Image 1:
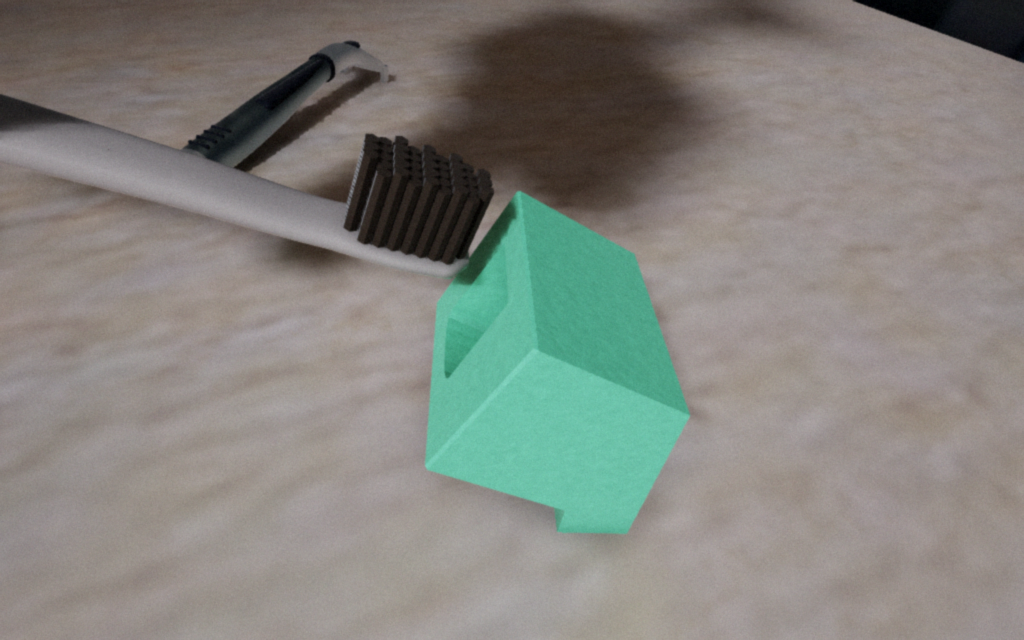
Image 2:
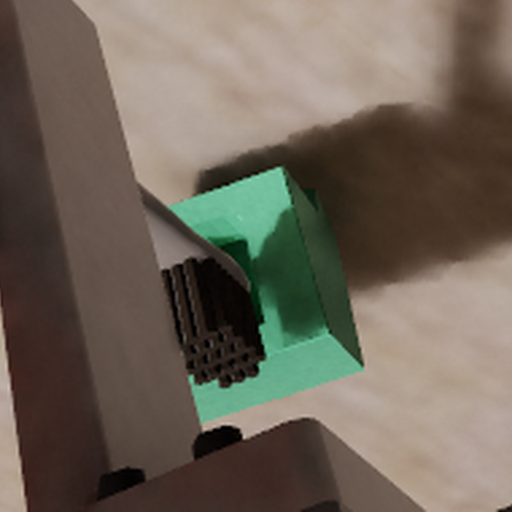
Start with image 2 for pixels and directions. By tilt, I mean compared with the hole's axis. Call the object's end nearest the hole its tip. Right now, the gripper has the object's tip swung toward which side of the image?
Right
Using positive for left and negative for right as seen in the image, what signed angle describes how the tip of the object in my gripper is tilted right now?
-7°
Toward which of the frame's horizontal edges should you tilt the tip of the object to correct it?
Toward the top edge
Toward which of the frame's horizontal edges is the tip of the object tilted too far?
Toward the bottom edge
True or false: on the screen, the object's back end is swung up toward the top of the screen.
True
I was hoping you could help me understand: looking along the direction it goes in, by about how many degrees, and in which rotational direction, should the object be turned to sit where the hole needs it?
2° clockwise
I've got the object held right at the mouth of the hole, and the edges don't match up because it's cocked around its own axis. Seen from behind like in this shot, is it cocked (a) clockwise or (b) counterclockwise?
b
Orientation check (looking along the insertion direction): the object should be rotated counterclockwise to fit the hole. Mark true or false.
False
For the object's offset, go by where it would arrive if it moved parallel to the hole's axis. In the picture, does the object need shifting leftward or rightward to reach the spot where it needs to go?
It needs shifting leftward.
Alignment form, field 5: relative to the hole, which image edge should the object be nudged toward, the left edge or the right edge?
Left edge
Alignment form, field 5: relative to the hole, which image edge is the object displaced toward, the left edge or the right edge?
Right edge
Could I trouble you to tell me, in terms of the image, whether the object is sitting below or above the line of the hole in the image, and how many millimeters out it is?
Below, 12 mm
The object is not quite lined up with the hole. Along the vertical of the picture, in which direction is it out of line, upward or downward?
Downward
